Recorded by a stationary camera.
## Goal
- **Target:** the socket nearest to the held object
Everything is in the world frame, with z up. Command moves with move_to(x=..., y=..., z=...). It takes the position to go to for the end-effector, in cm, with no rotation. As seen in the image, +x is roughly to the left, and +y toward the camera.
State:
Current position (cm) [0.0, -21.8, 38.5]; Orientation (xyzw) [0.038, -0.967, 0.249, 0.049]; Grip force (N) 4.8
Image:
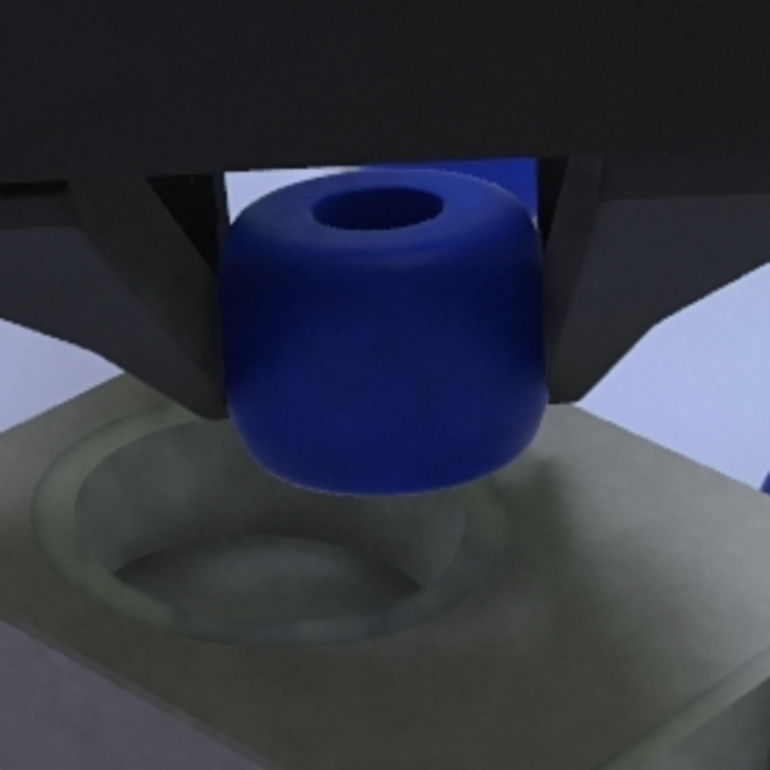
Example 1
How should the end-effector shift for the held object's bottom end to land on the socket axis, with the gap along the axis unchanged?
move_to(x=1.0, y=-21.7, z=38.5)
